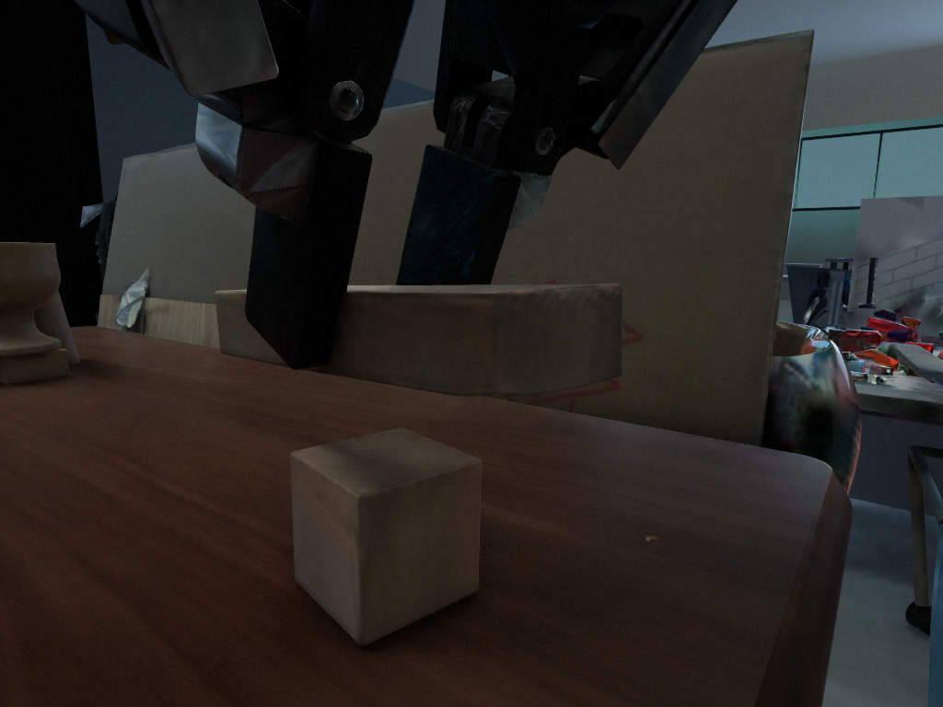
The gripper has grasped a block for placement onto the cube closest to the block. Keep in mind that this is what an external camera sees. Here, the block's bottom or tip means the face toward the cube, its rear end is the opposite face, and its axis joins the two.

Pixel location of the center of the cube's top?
[384, 455]
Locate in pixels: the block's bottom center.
[383, 363]
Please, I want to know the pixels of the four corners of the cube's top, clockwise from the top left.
[286, 450], [403, 425], [485, 459], [358, 496]
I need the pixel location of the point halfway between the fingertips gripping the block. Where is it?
[366, 336]
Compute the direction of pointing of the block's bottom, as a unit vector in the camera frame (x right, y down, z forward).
[0.03, 0.99, 0.14]
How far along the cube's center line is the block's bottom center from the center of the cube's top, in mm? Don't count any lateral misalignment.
19 mm
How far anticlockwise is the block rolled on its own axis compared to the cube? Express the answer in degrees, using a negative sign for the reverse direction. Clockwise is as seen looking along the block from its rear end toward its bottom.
3
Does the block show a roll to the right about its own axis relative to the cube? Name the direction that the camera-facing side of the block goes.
Yes
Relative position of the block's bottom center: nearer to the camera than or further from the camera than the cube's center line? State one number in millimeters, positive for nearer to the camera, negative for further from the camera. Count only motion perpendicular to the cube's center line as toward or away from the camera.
1
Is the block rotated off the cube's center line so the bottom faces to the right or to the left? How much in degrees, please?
2° right
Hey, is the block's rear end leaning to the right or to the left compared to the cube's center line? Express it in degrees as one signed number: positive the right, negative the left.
-2
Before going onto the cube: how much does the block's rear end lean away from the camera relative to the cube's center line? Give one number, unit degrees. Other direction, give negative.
2
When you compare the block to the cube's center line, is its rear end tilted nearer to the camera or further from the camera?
Further
